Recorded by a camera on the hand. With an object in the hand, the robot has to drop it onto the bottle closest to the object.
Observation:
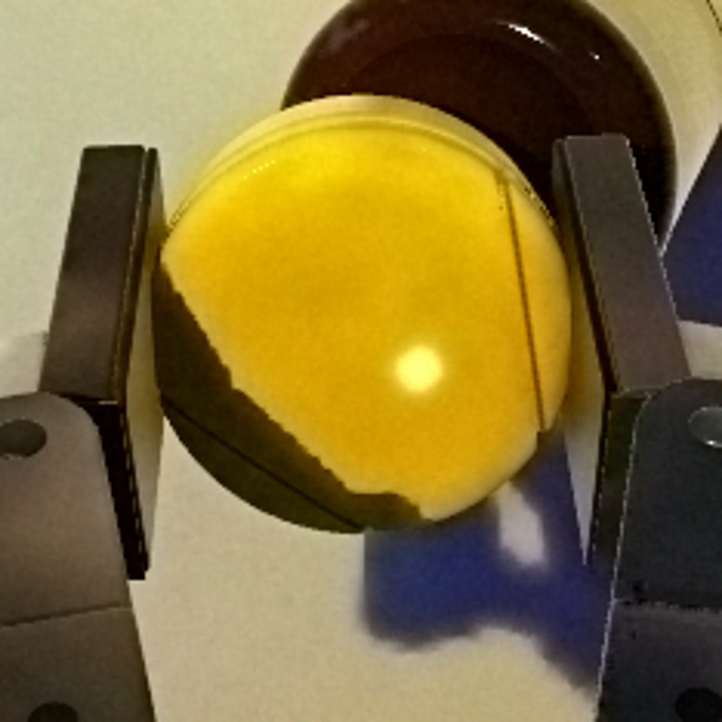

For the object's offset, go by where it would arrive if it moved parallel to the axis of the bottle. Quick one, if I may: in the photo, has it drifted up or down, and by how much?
Down, 4.4 mm

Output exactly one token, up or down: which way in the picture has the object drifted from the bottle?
down

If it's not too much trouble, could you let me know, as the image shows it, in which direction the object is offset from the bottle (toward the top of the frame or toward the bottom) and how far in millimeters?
Toward the bottom of the frame, 4.4 mm

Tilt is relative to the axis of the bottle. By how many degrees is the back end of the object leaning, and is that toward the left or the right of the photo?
17°, toward the right.

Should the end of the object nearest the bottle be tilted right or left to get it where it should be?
right

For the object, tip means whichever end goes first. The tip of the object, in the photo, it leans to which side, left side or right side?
left

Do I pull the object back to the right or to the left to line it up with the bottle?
right

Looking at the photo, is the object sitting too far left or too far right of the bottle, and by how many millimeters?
Too far left, 2.1 mm

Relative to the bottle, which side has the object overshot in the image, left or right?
Left
